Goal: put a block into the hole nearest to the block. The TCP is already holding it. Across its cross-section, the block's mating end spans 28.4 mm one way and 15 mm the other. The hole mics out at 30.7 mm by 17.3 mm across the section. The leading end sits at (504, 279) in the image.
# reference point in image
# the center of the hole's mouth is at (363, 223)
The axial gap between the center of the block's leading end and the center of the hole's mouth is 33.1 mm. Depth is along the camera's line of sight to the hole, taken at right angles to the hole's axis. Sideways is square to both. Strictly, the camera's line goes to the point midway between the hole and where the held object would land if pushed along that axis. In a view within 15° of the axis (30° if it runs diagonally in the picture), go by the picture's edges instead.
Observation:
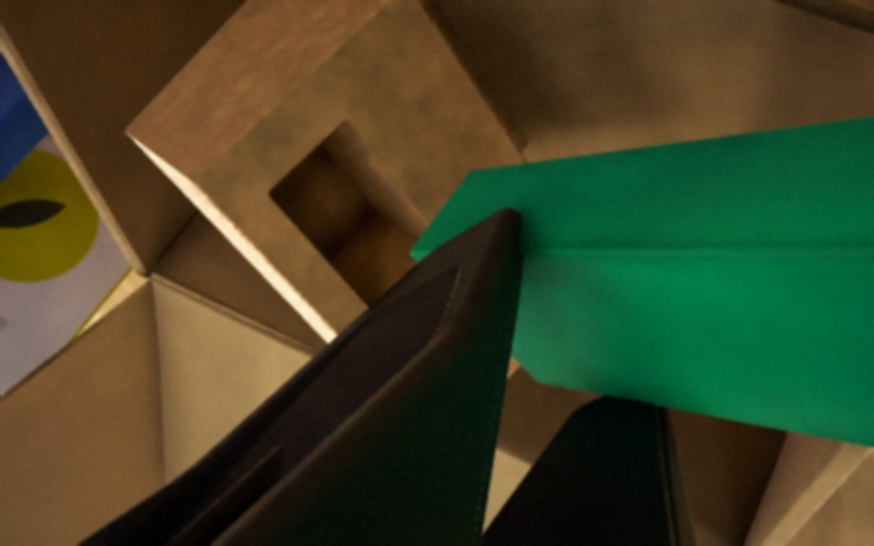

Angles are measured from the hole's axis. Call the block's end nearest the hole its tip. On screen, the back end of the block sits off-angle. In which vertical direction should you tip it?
Down

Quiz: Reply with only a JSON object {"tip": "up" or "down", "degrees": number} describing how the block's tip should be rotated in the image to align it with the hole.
{"tip": "up", "degrees": 15}

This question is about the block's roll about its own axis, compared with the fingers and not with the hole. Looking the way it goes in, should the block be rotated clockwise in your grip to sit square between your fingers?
Yes

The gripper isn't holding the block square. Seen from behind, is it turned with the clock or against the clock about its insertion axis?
It's turned against the clock.

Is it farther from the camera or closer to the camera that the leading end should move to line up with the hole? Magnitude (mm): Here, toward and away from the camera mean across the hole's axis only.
Closer, 5.4 mm

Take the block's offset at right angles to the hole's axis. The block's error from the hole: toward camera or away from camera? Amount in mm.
Away from camera, 5.4 mm.

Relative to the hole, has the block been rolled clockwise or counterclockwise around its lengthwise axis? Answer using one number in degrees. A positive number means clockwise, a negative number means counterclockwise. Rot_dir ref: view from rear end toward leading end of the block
-3

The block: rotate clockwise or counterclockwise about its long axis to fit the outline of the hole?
Clockwise
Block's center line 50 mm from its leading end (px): (828, 293)
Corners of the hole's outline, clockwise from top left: (266, 193), (346, 117), (449, 249), (379, 319)
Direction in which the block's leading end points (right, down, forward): [-0.53, -0.02, 0.85]
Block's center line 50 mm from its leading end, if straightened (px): (799, 434)
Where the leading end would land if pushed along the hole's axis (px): (396, 222)
